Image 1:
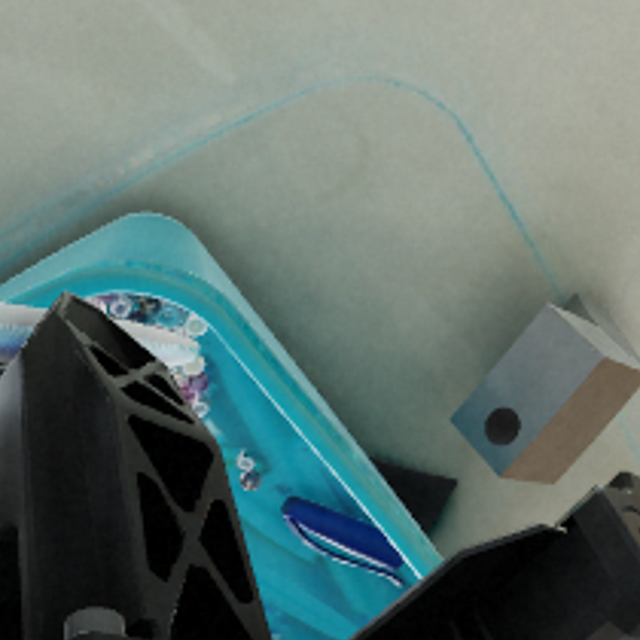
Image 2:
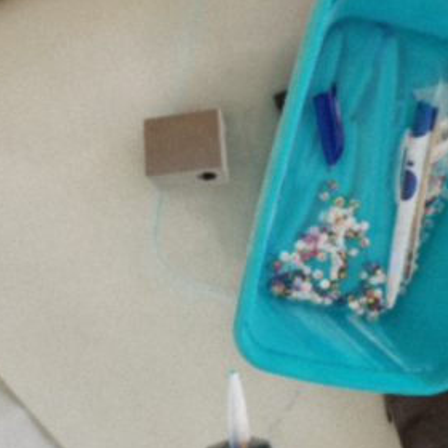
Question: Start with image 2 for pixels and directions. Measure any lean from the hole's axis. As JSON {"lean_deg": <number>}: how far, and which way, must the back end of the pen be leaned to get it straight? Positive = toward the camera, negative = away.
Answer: {"lean_deg": -12}

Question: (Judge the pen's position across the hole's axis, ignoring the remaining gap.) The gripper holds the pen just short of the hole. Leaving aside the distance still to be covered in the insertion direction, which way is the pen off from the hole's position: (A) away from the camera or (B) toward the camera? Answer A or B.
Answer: A

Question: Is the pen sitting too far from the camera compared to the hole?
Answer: Yes

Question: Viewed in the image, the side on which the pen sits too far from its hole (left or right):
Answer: Right
